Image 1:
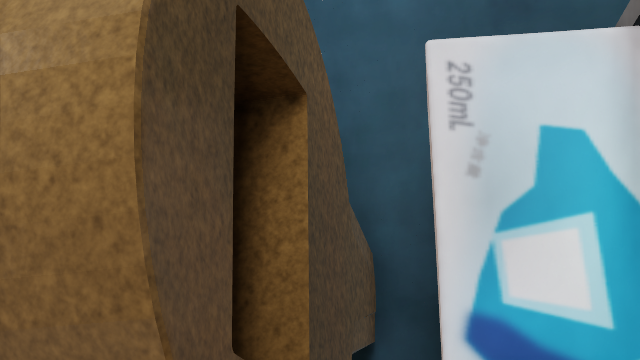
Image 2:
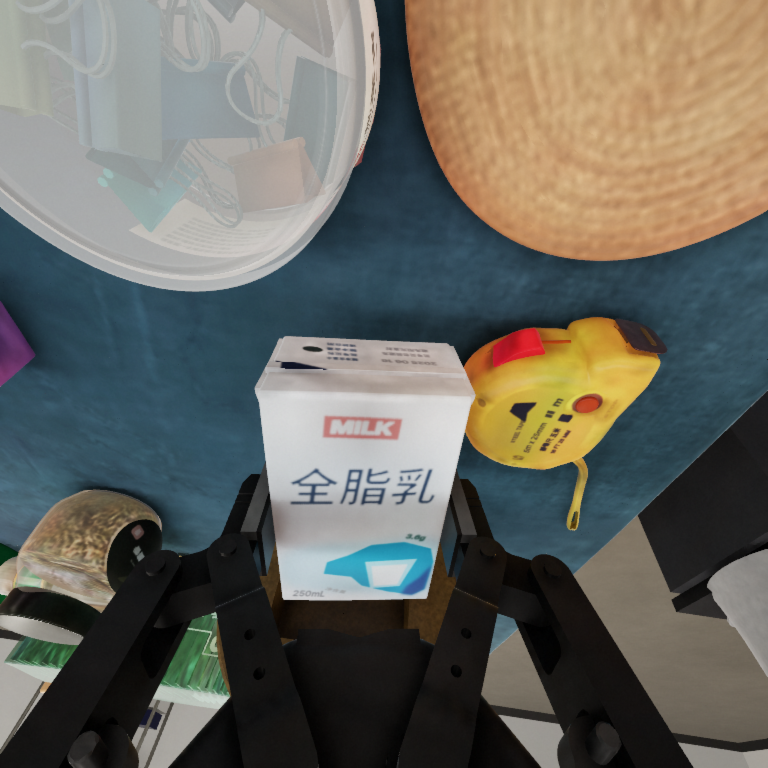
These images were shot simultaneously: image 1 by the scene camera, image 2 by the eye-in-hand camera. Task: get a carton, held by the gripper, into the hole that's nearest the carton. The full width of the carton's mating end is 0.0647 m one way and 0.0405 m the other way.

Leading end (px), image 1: (434, 224)
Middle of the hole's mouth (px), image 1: (274, 203)
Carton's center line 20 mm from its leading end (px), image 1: (536, 219)
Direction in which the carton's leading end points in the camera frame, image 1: [-0.99, 0.06, 0.09]
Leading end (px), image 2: (356, 559)
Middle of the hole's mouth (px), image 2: (342, 594)
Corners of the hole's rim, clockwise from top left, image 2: (289, 543), (411, 559), (406, 655), (262, 635)
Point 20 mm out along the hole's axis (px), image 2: (342, 579)
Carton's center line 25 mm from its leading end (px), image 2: (358, 524)
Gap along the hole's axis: 31.5 mm
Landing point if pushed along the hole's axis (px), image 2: (356, 584)
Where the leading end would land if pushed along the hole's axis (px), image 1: (283, 239)

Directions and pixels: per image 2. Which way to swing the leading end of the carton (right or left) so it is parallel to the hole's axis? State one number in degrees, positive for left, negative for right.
-1

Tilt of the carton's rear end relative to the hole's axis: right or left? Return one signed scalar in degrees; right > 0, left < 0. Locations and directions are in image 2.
+1

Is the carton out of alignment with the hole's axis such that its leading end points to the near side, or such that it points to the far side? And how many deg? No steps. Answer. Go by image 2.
Near side, 11°

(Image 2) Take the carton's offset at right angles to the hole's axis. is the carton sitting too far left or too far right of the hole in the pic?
too far right

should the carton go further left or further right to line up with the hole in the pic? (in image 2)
further left

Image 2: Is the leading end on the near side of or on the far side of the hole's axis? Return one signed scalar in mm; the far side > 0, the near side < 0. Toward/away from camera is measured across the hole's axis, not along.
+4.4

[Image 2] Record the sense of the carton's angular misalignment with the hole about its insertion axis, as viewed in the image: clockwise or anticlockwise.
anticlockwise

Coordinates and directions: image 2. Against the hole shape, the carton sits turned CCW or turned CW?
CCW

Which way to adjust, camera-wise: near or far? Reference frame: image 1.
Near.

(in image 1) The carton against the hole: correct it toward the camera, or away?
toward the camera
